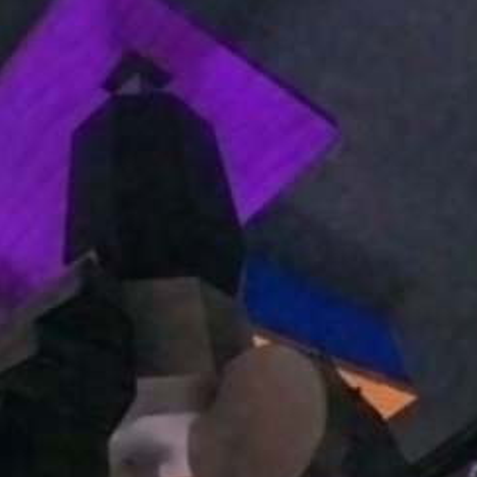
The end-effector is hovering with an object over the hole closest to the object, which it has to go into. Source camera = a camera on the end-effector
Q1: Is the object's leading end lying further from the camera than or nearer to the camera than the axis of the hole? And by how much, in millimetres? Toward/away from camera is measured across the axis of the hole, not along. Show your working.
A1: Leading end at (137, 91), hole at (136, 81)
Gap along the axis ≈ 1.1 mm
Pushed straight in, it lands at (137, 89)
Its miss has a component of 7.5 px further from the camera
Scale that way ≈ 3.94 px/mm
Offset = 7.5 / 3.94 = 1.9 mm
Answer: 1.9 mm further

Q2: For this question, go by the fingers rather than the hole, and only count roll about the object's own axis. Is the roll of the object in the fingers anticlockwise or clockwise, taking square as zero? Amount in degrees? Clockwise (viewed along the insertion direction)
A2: 5 deg clockwise

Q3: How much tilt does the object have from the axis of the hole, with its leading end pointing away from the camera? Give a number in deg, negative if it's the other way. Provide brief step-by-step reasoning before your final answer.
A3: If it were straight, the object would be seen about 31° from end-on
It's seen about 29° from end-on
Its back end leans 31 - 29 = 2° nearer to the camera, so its leading end points further from the camera
Answer: 2

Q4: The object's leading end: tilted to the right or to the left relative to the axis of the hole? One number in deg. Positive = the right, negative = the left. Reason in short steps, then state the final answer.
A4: Leading end at (137, 91)
50 mm back along its center line: (152, 246)
If it were straight, that would be at (152, 253)
The difference has a component of 0.9 px to the right
At about 6.45 px/mm, that's 0.9 / 6.45 = 0.1 mm
Its back end leans asin(0.1 / 50) = 0° that way
Answer: 0

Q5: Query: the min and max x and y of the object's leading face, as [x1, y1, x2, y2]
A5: [111, 68, 163, 114]

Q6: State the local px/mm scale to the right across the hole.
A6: 4.6

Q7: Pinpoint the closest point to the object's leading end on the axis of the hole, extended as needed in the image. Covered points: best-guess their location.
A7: (136, 84)
